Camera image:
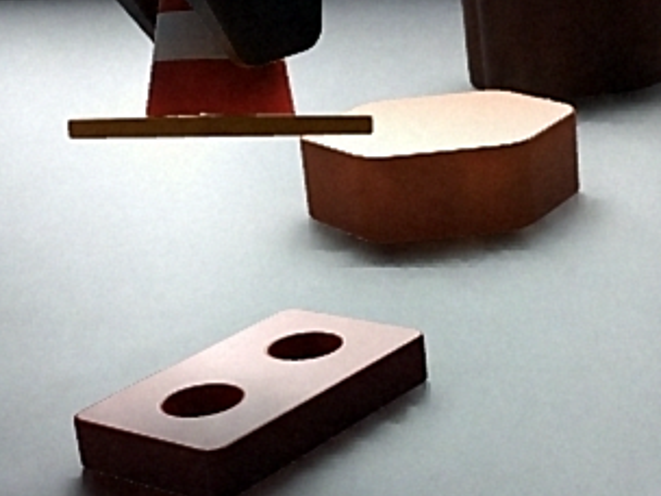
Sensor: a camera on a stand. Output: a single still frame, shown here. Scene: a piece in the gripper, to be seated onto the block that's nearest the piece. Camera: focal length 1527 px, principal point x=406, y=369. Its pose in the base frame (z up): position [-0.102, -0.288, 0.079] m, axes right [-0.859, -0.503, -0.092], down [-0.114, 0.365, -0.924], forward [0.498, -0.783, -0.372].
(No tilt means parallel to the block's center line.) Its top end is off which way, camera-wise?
Away from the camera.
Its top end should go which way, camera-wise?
Toward the camera.
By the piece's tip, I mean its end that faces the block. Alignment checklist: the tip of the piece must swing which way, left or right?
right
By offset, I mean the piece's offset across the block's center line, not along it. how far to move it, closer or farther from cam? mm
closer, 7 mm
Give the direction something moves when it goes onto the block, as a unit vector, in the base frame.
[0.00, 0.00, -1.00]
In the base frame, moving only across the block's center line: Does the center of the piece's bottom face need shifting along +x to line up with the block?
no
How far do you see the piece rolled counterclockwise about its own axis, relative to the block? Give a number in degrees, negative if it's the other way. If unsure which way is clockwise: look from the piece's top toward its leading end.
-7
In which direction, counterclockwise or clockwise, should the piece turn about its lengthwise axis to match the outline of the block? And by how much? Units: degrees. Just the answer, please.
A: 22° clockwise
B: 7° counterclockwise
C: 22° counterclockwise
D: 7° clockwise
B
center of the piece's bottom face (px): x=221, y=137
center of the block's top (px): x=254, y=371
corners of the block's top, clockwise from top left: x=64, y=417, x=285, y=306, x=429, y=329, x=215, y=454
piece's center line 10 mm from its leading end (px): x=218, y=56
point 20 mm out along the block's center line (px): x=233, y=223
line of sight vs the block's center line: 69°
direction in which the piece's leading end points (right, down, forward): [0.01, 0.99, 0.15]
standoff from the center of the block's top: 29 mm
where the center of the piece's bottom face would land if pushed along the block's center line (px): x=251, y=352
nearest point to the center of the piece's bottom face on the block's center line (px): x=223, y=149
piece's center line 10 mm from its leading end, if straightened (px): x=210, y=58
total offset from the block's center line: 7 mm
